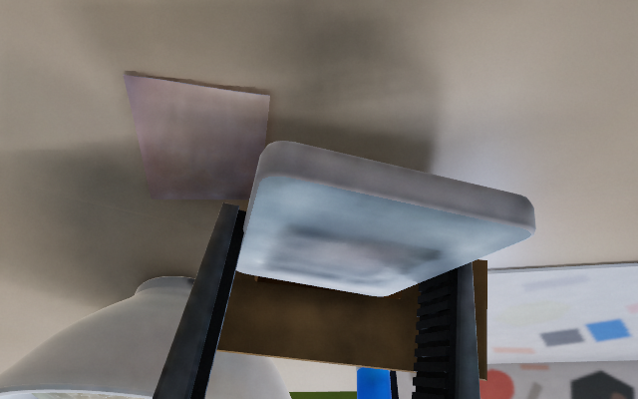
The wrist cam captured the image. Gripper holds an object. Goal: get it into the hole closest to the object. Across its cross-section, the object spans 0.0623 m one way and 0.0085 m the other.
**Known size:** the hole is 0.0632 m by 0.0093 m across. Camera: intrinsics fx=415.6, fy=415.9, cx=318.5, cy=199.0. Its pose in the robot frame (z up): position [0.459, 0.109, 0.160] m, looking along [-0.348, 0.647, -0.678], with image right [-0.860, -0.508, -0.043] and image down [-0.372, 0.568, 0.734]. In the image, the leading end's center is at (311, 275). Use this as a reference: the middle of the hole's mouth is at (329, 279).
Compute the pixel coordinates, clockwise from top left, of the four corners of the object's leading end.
(242, 253), (380, 278), (378, 297), (238, 273)
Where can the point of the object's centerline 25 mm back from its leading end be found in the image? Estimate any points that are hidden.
(327, 261)
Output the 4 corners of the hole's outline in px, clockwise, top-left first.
(257, 259), (402, 277), (401, 299), (254, 281)
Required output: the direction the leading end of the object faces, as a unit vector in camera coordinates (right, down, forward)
[-0.24, 0.36, 0.90]
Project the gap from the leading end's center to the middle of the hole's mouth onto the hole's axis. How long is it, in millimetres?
Unclear from nearly end-on: probably 0 to 17 mm. A side view would settle it.
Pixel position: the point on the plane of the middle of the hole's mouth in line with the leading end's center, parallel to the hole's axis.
(309, 277)
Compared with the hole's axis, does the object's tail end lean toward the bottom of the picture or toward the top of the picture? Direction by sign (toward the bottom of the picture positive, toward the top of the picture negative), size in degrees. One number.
-7
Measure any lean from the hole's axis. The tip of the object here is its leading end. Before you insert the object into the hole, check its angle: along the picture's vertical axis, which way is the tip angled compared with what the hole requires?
Down
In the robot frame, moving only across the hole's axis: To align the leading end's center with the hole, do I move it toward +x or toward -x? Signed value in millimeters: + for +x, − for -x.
-8
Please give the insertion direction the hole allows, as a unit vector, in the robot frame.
[-0.33, 0.83, -0.45]
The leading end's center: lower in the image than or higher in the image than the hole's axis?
higher
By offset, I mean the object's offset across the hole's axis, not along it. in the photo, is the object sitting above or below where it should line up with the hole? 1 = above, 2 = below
1
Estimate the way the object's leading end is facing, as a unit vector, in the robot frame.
[-0.25, 0.91, -0.33]
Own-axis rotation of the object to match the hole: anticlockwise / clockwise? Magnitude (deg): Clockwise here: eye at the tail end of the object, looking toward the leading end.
2° anticlockwise
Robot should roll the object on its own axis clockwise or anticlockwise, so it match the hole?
anticlockwise
